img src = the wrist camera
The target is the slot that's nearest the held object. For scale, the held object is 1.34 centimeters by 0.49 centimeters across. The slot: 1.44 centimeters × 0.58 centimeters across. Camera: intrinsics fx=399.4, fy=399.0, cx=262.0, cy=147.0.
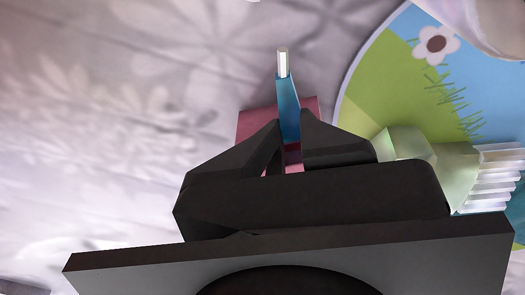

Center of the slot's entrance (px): (296, 146)
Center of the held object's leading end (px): (294, 138)
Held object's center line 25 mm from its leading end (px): (288, 100)
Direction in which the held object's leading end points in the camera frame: [0.18, 0.65, 0.74]
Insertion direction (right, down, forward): [0.25, 0.74, 0.62]
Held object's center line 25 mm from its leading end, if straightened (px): (283, 96)
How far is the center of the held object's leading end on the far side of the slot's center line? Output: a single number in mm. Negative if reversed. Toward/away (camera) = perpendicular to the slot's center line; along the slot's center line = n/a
+3.8
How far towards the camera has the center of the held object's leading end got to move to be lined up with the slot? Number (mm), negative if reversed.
+3.8
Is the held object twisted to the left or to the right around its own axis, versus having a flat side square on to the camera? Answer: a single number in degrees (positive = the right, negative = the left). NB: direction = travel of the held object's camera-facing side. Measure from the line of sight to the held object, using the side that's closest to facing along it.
-5
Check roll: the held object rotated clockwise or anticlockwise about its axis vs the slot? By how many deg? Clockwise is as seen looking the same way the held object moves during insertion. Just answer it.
1 degree clockwise
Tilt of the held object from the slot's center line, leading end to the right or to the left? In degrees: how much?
3 degrees left
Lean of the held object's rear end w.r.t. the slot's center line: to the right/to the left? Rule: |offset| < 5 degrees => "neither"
neither
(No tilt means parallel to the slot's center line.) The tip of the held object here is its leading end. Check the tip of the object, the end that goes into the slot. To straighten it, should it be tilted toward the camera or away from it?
Toward the camera
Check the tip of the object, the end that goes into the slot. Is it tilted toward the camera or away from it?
Away from it
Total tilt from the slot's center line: 10 degrees
